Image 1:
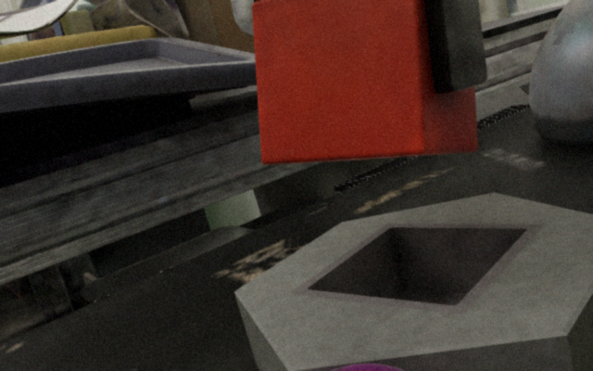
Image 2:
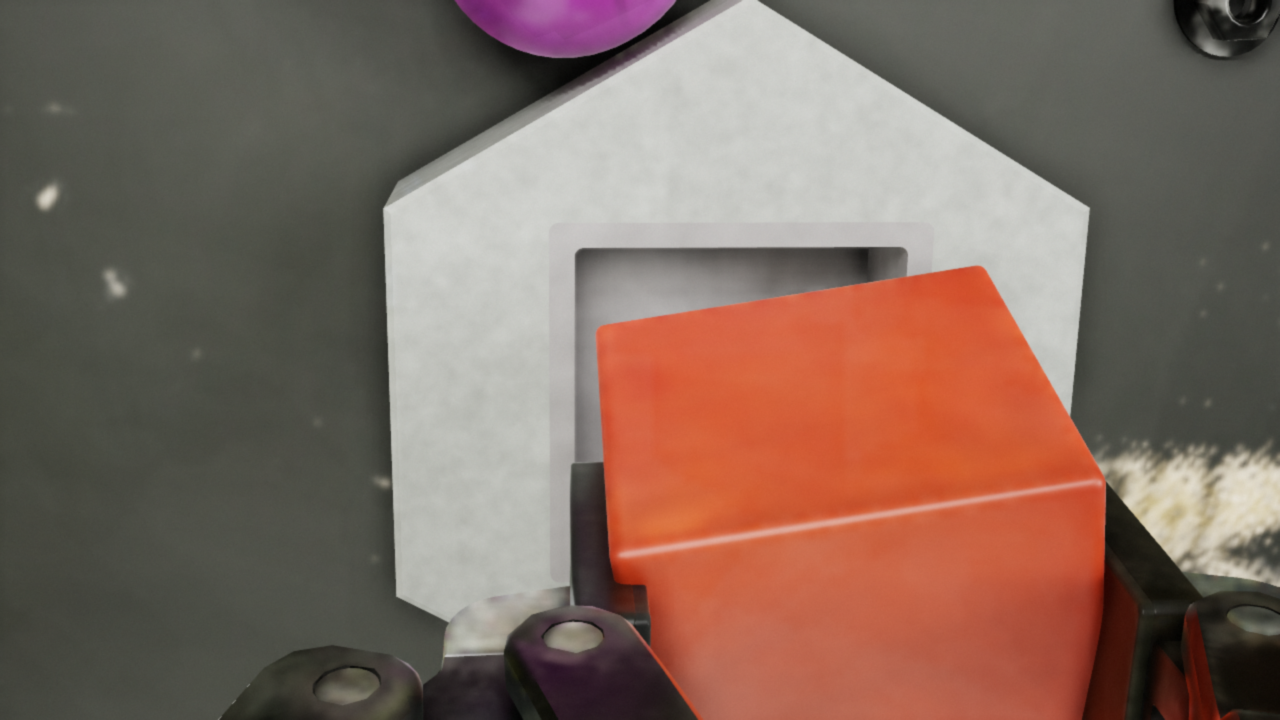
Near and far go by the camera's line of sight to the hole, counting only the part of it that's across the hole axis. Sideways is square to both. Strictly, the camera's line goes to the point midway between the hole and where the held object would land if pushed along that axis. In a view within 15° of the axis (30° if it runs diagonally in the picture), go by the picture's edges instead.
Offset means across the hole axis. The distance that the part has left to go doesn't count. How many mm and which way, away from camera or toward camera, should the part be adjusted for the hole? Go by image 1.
1 mm away from the camera.
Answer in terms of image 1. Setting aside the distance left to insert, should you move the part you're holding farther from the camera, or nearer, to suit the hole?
Farther
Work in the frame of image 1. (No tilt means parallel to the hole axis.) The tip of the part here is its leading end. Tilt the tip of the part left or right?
Right
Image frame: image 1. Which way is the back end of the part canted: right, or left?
It's canted right.
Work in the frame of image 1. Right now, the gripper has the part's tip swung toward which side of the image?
Left
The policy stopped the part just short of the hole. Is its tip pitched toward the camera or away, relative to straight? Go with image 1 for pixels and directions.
Its tip is pitched toward the camera.
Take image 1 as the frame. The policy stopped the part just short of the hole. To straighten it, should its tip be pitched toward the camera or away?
Its tip should be pitched away from the camera.
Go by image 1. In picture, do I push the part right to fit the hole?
Yes
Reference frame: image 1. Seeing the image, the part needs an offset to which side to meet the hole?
The right
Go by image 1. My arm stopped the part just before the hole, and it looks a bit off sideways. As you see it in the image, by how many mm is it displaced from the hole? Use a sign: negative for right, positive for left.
+5 mm
